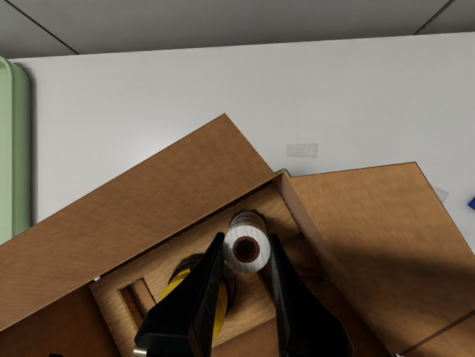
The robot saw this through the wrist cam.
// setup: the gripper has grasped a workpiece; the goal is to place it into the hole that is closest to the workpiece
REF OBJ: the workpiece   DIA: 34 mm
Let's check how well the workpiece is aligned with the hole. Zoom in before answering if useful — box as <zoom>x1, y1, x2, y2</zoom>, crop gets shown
<zoom>190, 170, 290, 270</zoom>
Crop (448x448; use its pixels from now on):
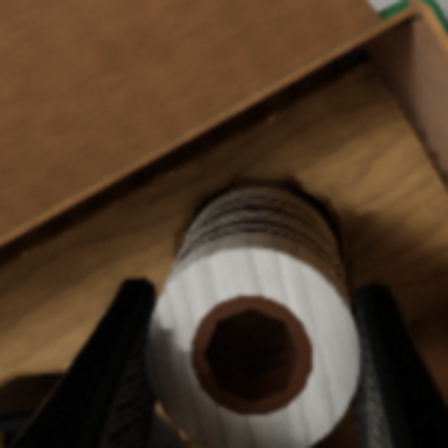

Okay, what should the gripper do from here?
Swing the workpiece's rear end 2.7° toward the top of the picture, pivoting on its leading end. Then guide it straight in.
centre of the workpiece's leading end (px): [260, 265]
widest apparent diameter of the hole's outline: 181 px
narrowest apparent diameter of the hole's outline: 173 px
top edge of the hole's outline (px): [262, 172]
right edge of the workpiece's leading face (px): [339, 267]
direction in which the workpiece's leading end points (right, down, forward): [0.09, -0.02, 1.00]

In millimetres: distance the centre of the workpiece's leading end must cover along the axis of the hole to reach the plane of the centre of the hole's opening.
Unclear when looking along the axis: about 0 to 9 mm. A look from the side would help.
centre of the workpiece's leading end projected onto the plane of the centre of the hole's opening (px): [260, 260]
